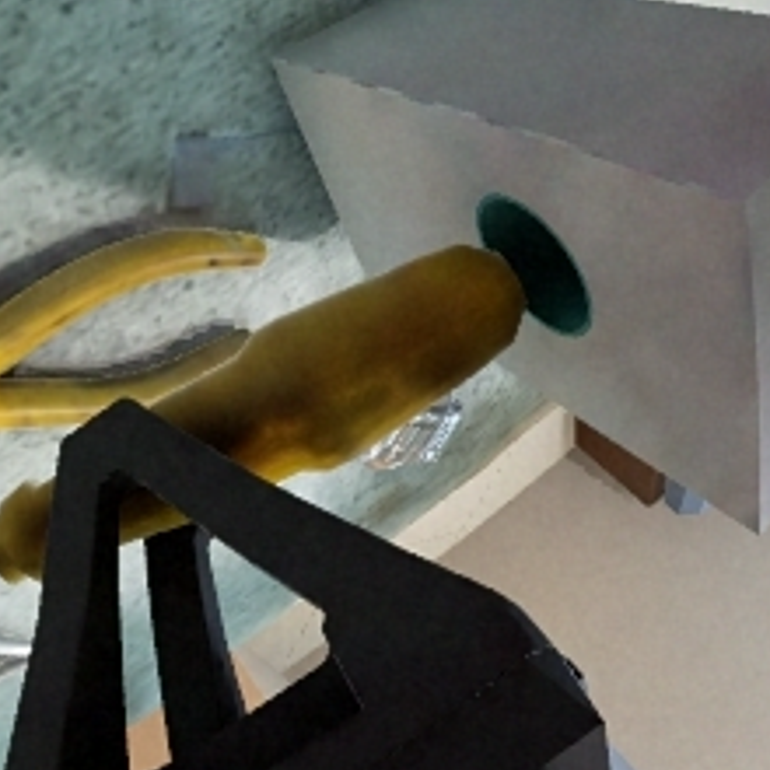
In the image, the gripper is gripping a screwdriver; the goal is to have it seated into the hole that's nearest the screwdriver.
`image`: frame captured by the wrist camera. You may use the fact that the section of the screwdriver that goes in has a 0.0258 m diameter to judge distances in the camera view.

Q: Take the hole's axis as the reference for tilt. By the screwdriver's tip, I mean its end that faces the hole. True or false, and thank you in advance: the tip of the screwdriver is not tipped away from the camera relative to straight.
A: True

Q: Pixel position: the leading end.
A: [511, 278]

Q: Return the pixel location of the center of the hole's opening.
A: [531, 267]

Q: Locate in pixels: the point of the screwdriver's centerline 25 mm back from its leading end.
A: [379, 353]

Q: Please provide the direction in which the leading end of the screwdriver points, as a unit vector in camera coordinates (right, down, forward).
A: [0.87, -0.48, 0.12]

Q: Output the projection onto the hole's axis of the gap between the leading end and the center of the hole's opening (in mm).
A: 4

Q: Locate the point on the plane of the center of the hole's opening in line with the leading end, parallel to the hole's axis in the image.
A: [529, 265]

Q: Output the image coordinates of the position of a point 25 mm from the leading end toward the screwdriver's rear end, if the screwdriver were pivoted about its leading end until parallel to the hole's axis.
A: [392, 364]
